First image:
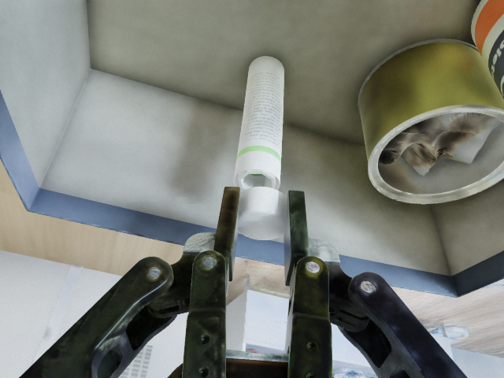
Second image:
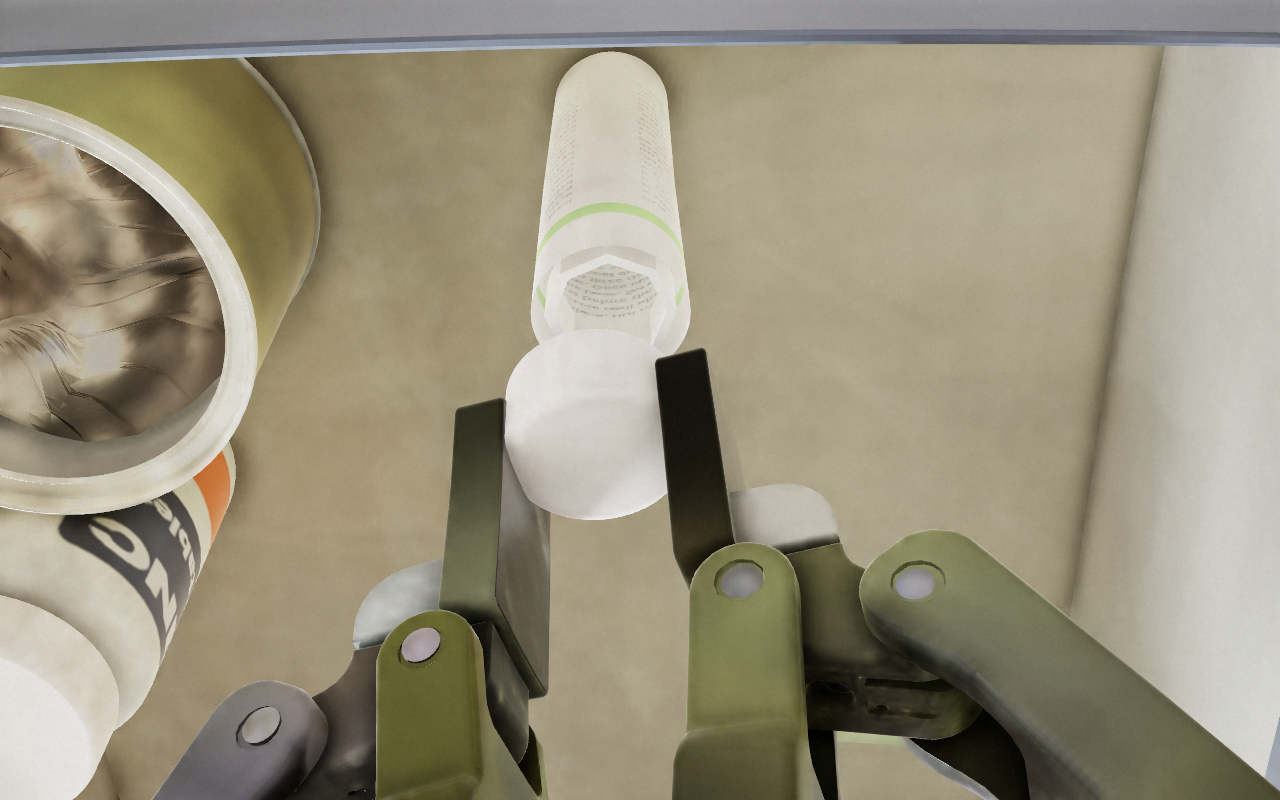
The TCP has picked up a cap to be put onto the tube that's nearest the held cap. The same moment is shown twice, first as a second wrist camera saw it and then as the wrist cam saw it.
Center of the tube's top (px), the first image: [256, 183]
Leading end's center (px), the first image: [262, 203]
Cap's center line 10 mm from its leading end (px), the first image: [261, 219]
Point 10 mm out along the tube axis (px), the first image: [255, 199]
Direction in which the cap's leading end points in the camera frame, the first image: [0.08, -0.74, 0.67]
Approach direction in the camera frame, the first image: [0.07, -0.80, 0.60]
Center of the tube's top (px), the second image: [610, 314]
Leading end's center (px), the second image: [593, 397]
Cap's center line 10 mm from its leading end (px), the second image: [595, 441]
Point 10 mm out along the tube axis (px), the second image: [610, 347]
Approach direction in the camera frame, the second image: [-0.01, -0.52, 0.85]
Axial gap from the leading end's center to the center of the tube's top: 15 mm
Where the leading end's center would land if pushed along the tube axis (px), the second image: [595, 346]
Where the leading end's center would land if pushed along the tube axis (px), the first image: [264, 178]
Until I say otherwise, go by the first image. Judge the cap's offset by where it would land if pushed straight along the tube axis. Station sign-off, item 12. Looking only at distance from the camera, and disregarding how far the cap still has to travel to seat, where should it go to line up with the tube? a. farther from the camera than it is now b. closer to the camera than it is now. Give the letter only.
a
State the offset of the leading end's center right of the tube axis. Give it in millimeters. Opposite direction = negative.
4
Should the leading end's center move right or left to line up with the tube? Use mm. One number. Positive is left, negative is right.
4
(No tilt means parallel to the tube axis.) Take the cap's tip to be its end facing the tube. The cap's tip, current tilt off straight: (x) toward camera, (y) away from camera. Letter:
y
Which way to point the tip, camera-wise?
Toward the camera.
